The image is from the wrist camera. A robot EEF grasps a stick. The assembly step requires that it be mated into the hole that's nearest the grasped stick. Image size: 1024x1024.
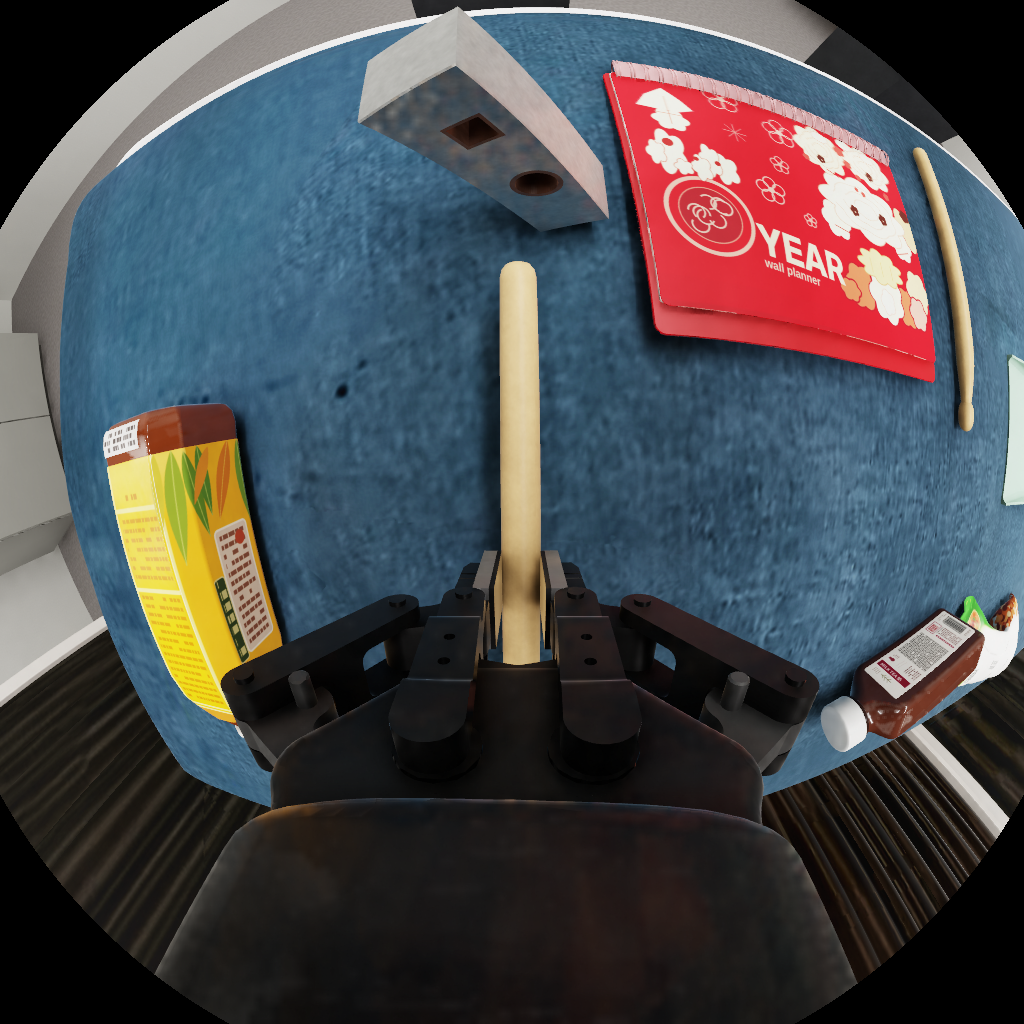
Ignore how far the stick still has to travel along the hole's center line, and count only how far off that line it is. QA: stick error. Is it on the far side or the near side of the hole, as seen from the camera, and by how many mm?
Far side, 8 mm

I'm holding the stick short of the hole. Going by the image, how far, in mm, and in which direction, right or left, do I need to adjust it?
8 mm, right

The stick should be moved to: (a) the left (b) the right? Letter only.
b
